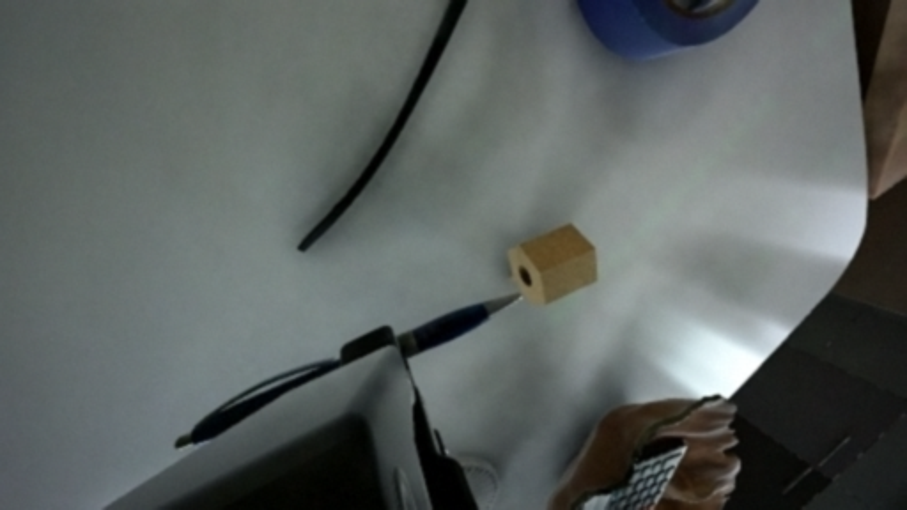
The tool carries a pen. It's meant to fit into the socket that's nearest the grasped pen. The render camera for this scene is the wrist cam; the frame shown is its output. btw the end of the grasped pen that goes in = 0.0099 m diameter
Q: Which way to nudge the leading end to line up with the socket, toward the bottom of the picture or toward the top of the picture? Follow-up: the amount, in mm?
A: up, 8 mm
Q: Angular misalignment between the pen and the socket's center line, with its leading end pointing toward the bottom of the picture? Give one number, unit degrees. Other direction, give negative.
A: +1
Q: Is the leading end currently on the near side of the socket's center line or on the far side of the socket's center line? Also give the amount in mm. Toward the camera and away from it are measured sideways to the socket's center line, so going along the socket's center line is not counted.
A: Can't tell exactly from this view: somewhere between 11 mm to the near side and 0 mm. A closer look or another angle would help.
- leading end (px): (520, 295)
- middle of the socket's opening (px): (524, 275)
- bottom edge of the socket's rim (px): (530, 286)
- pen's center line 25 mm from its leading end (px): (471, 316)
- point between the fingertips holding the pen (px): (375, 351)
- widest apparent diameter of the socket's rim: 24 px
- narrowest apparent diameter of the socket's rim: 9 px
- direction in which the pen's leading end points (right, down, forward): [0.92, -0.34, 0.20]
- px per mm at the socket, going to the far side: 0.8
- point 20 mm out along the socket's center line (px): (487, 292)
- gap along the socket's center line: 7 mm
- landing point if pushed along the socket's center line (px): (533, 289)
